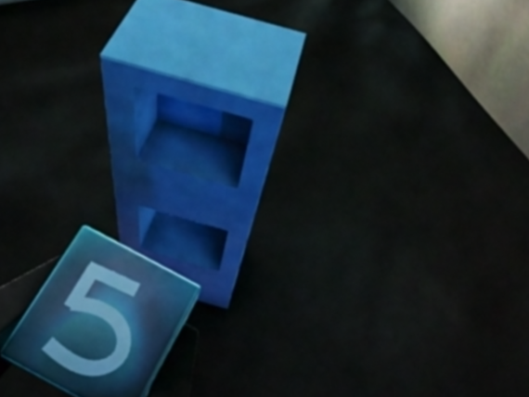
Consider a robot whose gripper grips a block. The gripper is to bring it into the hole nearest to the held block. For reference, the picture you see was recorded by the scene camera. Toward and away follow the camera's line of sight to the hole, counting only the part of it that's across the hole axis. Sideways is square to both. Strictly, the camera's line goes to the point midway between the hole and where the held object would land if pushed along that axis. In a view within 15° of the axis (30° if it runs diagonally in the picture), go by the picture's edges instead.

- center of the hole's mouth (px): (189, 141)
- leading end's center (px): (146, 264)
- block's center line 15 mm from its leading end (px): (112, 322)
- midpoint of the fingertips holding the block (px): (120, 297)
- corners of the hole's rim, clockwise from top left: (133, 85), (253, 119), (237, 188), (136, 160)
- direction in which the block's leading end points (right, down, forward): [0.44, -0.81, 0.40]
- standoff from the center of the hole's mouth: 35.5 mm
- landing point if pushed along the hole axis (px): (190, 156)
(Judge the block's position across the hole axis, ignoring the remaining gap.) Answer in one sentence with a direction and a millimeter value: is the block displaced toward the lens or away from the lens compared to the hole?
It is displaced 6.5 mm away from the lens.
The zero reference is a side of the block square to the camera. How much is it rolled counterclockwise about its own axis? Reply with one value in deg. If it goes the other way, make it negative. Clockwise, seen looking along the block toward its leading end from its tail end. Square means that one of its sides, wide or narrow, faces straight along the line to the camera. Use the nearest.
+7
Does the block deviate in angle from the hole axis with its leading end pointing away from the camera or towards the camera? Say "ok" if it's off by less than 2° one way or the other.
towards
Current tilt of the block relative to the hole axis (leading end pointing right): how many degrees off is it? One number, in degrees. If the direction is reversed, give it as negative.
+8
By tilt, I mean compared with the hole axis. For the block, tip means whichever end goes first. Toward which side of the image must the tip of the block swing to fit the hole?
Left
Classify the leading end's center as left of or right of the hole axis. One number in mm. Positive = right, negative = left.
+1.8
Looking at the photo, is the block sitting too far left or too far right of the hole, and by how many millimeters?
Too far right, 1.8 mm
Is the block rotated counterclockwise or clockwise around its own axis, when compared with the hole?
clockwise
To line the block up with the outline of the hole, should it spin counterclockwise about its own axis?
yes
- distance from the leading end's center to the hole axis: 6.8 mm
